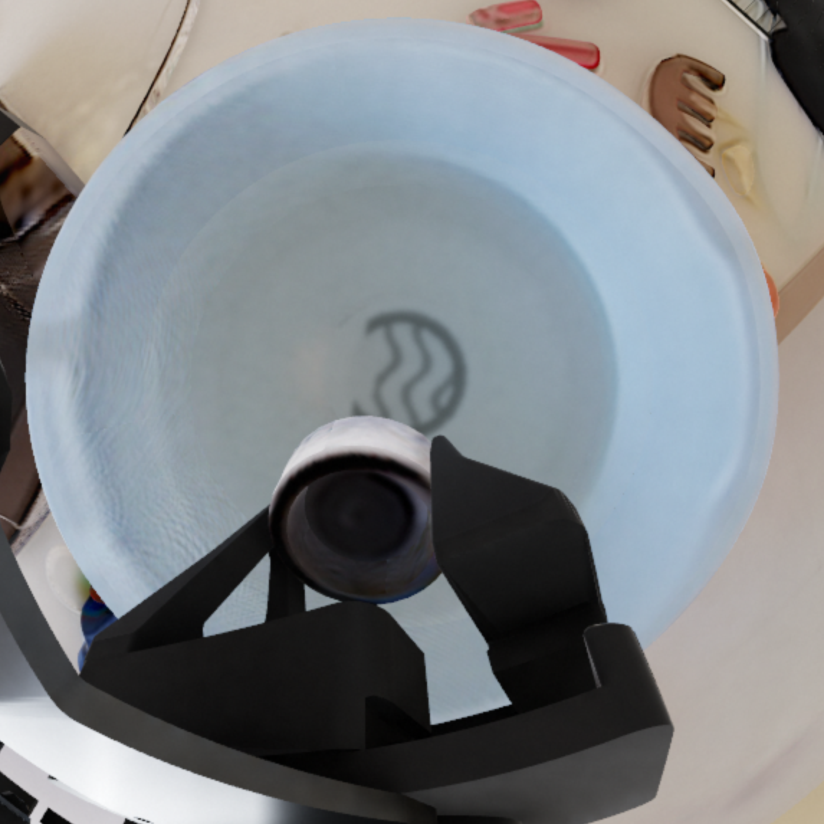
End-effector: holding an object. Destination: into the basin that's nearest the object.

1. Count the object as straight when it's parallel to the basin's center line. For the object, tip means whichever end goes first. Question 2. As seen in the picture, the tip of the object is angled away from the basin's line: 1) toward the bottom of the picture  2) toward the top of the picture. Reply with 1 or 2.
2

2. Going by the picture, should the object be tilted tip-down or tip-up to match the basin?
tip-down

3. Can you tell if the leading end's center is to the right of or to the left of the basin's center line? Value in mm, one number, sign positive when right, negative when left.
-6.1

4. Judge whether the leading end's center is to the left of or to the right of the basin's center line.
left

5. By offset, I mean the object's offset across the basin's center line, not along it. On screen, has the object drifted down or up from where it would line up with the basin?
Down
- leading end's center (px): (368, 499)
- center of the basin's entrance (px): (387, 403)
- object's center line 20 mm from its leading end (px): (361, 534)
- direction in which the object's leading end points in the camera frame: [0.05, -0.36, 0.93]

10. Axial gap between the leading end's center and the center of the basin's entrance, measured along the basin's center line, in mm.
Unclear when looking along the axis: roughly 3 to 18 mm. A look from the side would settle it.
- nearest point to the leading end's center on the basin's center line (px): (387, 405)
